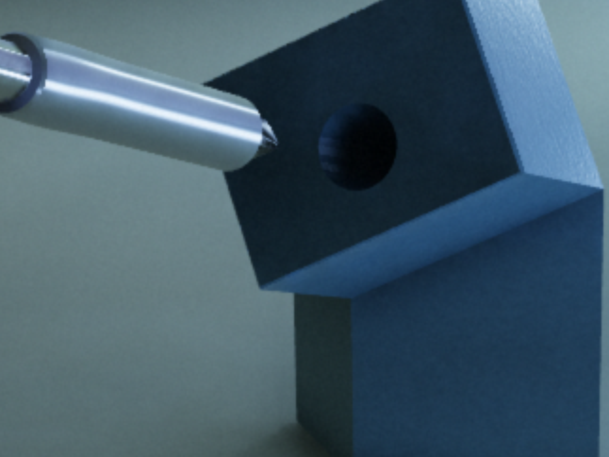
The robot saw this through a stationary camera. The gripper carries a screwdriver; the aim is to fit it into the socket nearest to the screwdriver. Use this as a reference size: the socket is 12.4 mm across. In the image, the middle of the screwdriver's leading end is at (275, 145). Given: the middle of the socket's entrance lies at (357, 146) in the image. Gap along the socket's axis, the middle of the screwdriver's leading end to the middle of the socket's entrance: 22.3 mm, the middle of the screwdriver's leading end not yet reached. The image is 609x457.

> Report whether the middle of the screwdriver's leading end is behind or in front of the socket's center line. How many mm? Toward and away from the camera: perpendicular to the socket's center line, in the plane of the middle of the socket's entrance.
Behind, 0.6 mm
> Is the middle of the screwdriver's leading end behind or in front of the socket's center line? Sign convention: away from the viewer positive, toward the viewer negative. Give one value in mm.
0.6
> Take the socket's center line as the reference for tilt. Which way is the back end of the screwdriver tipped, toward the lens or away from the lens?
Away from the lens
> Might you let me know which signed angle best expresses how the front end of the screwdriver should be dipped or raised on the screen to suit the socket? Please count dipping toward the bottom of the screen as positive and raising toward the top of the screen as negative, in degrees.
-2.5°
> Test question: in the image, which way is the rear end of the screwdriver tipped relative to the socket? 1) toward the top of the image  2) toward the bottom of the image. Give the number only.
1
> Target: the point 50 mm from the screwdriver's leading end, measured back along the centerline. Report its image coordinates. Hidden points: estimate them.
(58, 86)
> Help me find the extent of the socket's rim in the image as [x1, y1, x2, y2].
[318, 103, 396, 190]
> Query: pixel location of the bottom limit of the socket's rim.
(348, 190)
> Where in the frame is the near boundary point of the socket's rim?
(396, 154)
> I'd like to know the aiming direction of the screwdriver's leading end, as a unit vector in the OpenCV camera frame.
[0.46, 0.18, 0.87]
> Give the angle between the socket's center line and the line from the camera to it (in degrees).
27.2 degrees
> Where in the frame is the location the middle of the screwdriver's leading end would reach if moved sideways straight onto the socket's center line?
(282, 132)
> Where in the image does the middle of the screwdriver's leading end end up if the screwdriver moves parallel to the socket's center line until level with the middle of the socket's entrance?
(350, 160)
